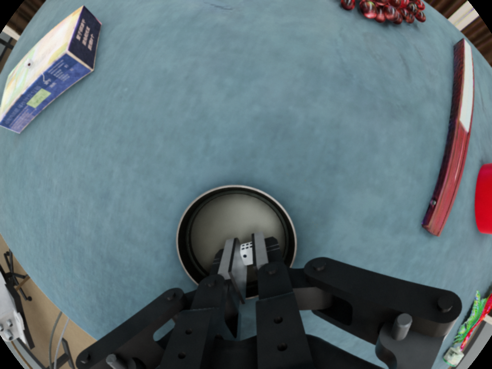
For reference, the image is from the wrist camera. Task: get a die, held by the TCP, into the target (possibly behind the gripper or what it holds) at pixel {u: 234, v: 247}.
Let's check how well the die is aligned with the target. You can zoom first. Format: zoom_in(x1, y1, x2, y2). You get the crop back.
zoom_in(110, 80, 340, 310)
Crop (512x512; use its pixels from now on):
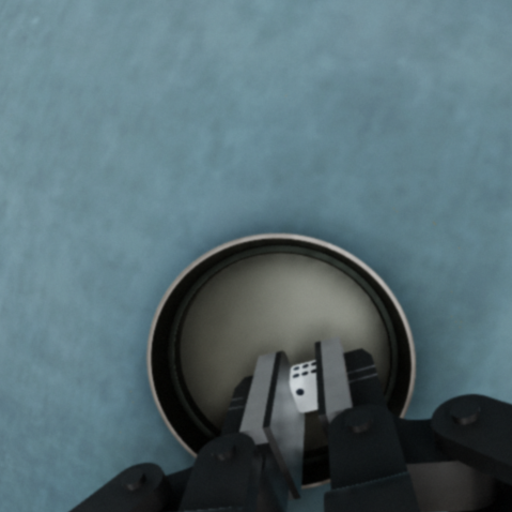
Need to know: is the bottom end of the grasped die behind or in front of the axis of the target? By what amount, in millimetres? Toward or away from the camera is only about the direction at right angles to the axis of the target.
2.2 mm in front
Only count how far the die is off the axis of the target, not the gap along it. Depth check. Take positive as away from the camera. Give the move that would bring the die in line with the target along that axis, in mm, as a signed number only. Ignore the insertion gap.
+2.2
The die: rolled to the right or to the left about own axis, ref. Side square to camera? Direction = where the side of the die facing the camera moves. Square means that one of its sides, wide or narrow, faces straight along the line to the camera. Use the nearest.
Left
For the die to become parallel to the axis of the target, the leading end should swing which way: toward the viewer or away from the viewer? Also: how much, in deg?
13° away
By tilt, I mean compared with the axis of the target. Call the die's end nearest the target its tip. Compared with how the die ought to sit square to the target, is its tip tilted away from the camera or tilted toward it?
Toward it
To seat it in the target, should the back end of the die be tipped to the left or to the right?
left
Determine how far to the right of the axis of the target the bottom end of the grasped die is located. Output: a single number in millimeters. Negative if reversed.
+9.8
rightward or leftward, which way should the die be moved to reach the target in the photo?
leftward
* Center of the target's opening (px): (277, 372)
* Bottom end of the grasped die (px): (311, 375)
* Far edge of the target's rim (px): (256, 484)
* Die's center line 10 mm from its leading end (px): (311, 394)
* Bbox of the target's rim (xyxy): [150, 238, 410, 485]
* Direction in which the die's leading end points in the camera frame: [0.02, -0.22, 0.98]
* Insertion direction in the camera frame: [0.04, 0.02, 1.00]
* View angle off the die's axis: 31°
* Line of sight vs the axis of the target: 18°
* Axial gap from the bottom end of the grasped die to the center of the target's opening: 3.6 mm
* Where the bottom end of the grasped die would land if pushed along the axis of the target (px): (311, 372)
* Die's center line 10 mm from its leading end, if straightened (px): (310, 386)
